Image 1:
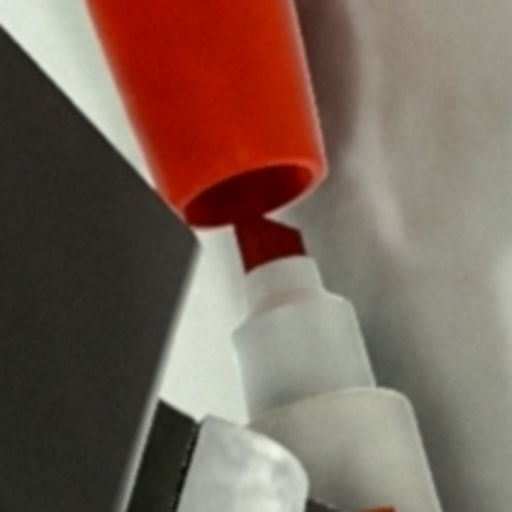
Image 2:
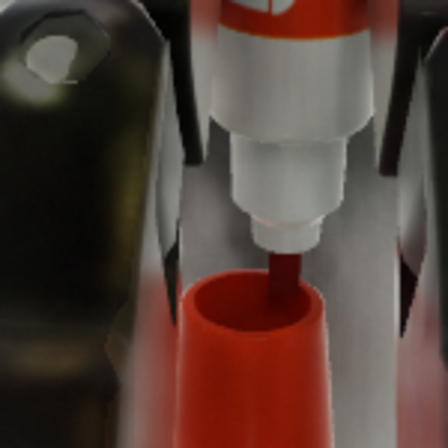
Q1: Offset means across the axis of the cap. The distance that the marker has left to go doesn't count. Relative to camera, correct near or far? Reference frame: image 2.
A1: Near

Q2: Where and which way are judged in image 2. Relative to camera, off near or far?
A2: Far

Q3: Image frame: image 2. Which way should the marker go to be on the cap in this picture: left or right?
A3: left

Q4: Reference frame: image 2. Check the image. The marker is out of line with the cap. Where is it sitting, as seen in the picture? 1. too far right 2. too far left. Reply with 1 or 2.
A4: 1

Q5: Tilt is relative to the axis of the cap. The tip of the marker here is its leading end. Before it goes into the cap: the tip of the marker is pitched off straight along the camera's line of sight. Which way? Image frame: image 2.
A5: Away from the lens

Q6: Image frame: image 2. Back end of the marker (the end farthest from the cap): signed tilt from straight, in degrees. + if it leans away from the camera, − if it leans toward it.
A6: -2°
